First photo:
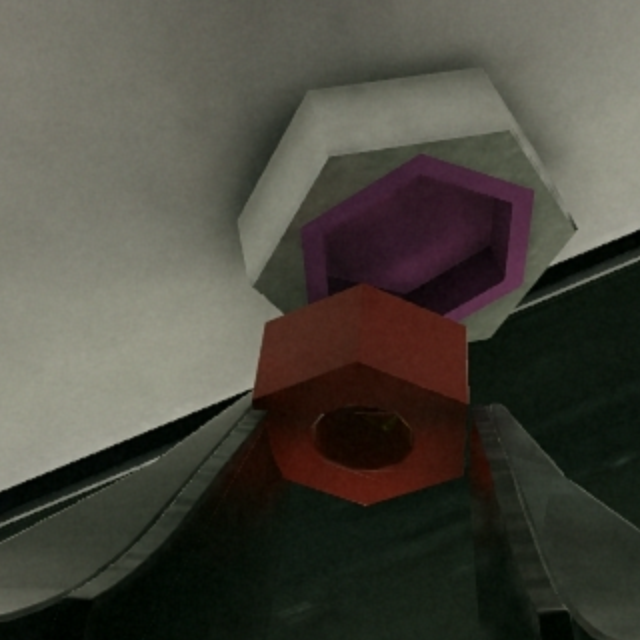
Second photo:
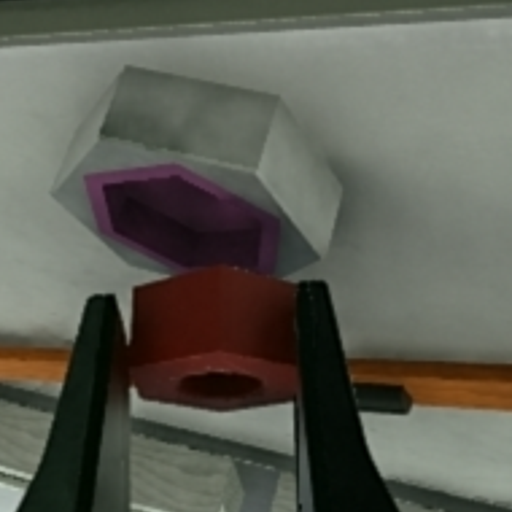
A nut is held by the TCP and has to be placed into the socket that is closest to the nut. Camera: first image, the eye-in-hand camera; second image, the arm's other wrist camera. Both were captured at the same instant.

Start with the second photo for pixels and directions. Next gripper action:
Tilt the nut's back end 15 degrees left, pivoting on its leading end. Shift the nut 10.5 mm left and 5.8 mm farther from the camera. Then slide it straight in.
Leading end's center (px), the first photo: [367, 361]
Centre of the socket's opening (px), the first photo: [419, 258]
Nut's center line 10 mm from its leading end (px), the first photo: [363, 416]
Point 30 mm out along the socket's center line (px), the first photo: [473, 412]
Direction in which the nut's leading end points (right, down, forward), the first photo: [0.02, -0.73, 0.69]
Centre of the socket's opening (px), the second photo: [182, 226]
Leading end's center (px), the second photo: [221, 305]
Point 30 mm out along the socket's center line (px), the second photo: [131, 379]
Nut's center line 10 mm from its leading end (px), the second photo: [220, 362]
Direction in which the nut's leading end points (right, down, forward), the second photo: [0.03, -0.93, 0.38]
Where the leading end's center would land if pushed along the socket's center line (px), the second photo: [244, 229]
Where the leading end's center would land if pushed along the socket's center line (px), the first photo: [347, 288]
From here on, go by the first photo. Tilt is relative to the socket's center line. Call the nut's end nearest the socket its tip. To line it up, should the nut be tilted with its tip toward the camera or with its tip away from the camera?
Tilt it 4° with its tip toward the camera.
